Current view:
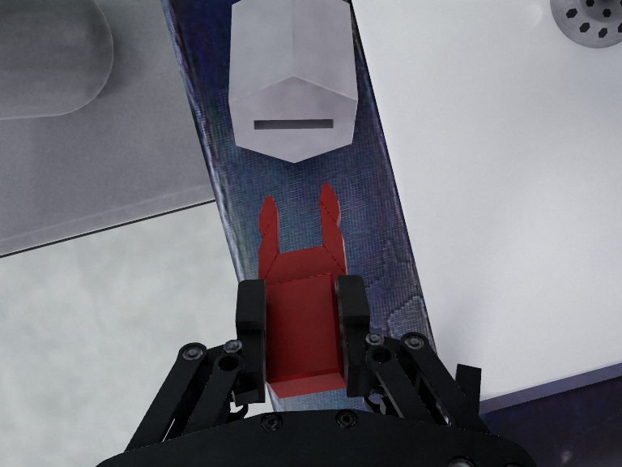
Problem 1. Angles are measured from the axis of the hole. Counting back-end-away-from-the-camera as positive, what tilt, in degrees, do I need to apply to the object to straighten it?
14 degrees

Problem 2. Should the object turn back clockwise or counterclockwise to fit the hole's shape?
clockwise

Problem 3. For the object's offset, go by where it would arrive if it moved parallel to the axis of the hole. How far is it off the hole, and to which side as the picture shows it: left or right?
1 mm to the right

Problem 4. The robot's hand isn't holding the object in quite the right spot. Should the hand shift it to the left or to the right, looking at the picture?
It should shift it to the left.

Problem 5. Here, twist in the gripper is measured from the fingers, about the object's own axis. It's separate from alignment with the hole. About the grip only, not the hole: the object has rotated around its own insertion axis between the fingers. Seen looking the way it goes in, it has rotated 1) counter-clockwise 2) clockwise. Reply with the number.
1
